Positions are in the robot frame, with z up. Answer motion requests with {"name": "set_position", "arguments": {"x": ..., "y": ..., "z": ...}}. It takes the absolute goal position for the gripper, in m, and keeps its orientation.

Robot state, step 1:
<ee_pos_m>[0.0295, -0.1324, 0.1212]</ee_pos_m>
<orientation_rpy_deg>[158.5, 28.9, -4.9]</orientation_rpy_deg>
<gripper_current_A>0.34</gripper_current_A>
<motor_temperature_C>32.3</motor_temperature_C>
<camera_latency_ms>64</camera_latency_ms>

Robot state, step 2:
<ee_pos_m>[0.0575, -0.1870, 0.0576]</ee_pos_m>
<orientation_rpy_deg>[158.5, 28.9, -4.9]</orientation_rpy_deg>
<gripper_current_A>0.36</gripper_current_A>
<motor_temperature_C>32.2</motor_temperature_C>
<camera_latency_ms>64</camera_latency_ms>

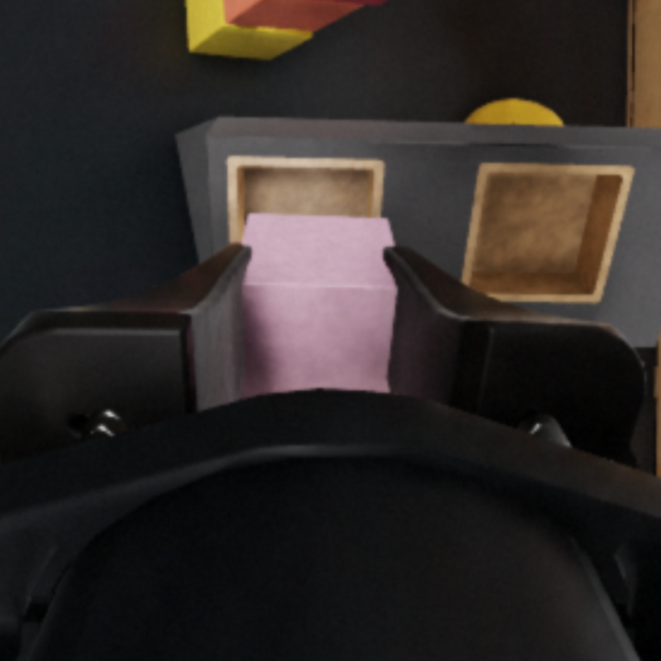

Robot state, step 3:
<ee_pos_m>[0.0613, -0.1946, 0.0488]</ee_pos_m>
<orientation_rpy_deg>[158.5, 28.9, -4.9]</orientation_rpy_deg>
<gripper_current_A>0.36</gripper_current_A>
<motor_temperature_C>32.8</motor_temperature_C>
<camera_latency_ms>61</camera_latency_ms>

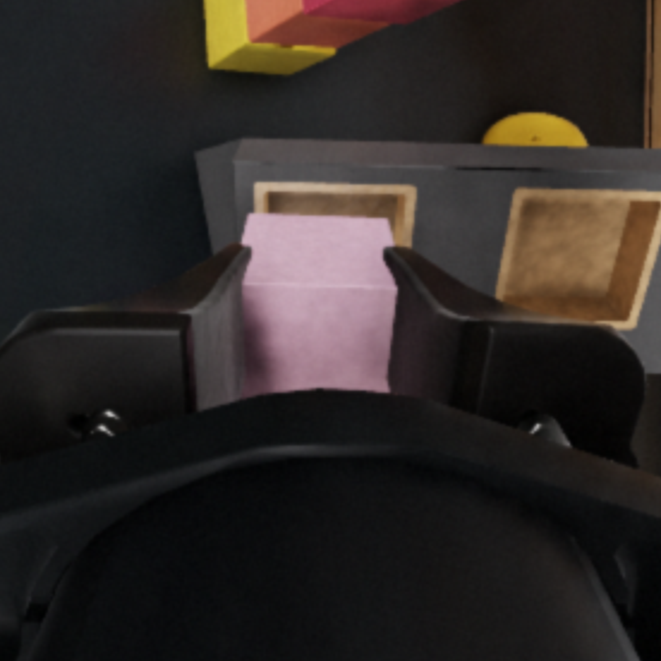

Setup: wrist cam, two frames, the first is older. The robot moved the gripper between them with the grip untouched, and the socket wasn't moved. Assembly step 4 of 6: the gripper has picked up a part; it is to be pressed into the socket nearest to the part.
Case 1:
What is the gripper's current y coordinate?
-0.1946 m

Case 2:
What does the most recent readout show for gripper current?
0.36 A
